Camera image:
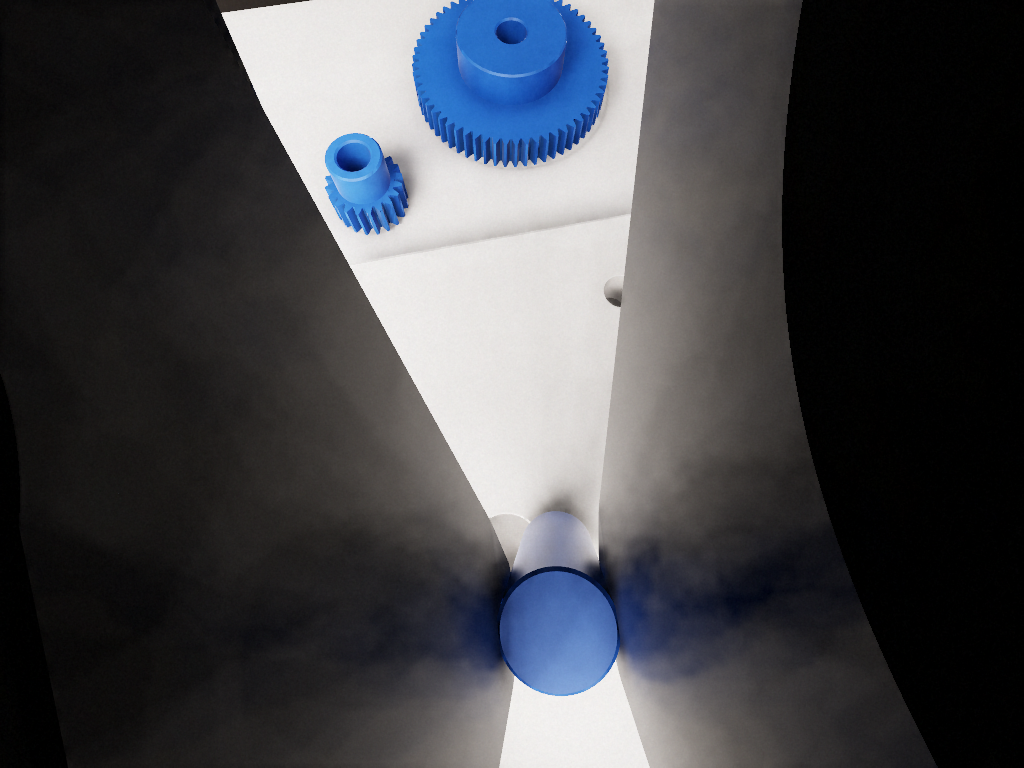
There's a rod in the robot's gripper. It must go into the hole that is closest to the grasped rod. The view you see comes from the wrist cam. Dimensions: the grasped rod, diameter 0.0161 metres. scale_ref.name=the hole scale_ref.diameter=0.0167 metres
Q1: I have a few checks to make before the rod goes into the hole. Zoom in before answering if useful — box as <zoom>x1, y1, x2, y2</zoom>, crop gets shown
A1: <zoom>410, 440, 660, 690</zoom>
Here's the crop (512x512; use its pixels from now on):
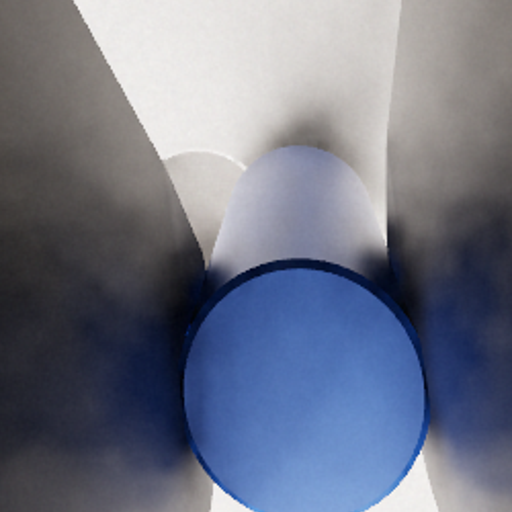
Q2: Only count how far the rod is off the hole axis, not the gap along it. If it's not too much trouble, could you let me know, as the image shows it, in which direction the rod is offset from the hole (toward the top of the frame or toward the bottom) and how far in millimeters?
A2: Toward the top of the frame, 1.0 mm
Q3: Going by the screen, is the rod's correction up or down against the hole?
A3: The correction is down on the screen.
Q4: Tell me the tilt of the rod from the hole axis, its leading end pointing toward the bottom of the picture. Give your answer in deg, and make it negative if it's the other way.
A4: -8.7
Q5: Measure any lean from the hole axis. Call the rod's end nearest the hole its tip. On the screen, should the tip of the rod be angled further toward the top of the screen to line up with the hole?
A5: No
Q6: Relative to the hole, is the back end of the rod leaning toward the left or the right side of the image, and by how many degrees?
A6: Toward the left side, 6.0 degrees
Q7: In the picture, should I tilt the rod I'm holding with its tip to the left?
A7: Yes
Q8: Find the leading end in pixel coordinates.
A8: [299, 219]
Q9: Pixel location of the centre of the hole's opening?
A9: [198, 226]
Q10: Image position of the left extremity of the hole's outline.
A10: [124, 226]
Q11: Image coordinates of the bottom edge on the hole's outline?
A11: [198, 305]
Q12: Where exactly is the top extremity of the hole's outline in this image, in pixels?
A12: [199, 149]
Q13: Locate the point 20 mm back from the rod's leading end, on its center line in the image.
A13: [300, 267]
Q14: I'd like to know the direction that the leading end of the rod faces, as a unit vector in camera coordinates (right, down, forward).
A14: [0.08, 0.10, 0.99]
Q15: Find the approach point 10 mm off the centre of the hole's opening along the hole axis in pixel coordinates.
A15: [199, 233]
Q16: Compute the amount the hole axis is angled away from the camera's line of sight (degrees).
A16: 3.8°
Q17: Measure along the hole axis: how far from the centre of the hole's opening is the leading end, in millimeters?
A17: Unclear when looking along the axis: probably 0 to 6 mm. A side view would settle it.
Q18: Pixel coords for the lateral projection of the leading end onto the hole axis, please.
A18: [199, 228]
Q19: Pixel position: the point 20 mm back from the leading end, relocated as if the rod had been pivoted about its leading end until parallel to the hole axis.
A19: [323, 232]
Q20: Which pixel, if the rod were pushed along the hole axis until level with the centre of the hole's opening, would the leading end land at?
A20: [296, 217]
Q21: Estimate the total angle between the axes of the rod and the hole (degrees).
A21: 10.6°
